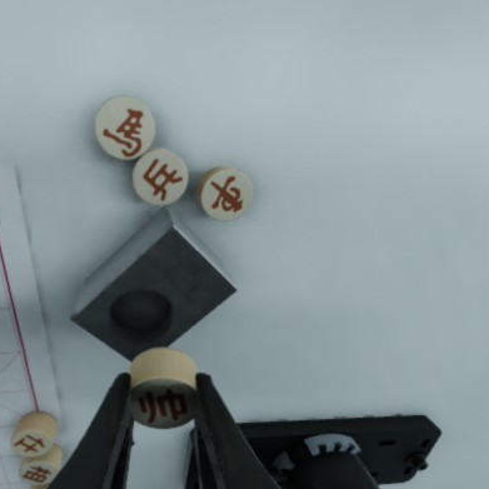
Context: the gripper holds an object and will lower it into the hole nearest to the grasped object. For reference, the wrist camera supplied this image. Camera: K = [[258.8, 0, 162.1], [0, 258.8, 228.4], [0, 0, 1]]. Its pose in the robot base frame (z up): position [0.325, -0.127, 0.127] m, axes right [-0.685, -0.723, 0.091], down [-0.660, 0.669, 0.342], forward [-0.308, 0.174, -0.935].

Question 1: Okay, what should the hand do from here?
Swing the object's rear end 5° to the right and 2° toward the viewer, pivoting on its leading end. Shift the object 7.4 mm to the left and 5.4 mm toward the viewer. Then slide it straight in.

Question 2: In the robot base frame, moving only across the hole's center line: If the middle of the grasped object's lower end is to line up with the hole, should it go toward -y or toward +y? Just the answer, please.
+y

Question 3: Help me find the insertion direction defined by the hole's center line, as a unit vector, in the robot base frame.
[0.00, 0.00, -1.00]

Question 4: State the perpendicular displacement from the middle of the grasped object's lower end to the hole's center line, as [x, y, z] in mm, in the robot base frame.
[9.0, 2.0, 0.0]

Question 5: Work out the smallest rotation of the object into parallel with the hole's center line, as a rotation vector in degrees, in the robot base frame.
[5, -2, 0]
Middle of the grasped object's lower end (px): [163, 371]
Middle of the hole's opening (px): [140, 317]
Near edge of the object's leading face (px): [161, 345]
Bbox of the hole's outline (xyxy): [107, 289, 173, 343]
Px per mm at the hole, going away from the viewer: 1.9
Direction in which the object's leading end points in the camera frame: [0.00, -0.38, 0.92]
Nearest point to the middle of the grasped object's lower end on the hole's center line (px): [141, 361]
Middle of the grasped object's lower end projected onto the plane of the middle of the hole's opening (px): [158, 325]
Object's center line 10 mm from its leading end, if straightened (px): [165, 397]
